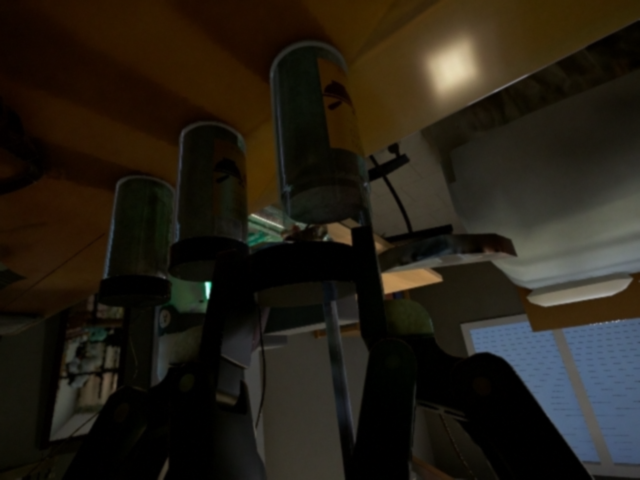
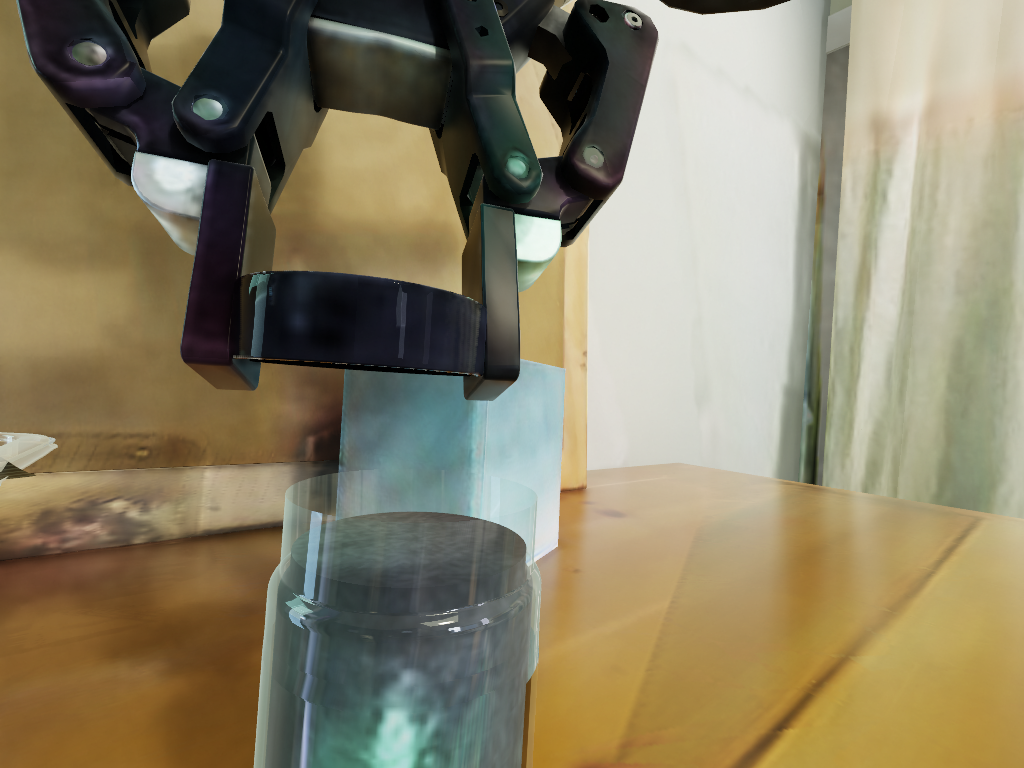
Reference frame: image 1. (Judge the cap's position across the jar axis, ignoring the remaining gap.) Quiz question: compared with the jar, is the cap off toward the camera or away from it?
Toward it

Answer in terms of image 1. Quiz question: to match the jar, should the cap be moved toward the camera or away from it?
Away from it

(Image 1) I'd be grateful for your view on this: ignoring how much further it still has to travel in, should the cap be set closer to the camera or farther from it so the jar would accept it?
farther

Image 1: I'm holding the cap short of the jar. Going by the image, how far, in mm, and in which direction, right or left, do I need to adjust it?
12.5 mm, right

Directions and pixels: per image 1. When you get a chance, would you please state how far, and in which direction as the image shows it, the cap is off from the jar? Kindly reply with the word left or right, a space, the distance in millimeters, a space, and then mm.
left 12.5 mm
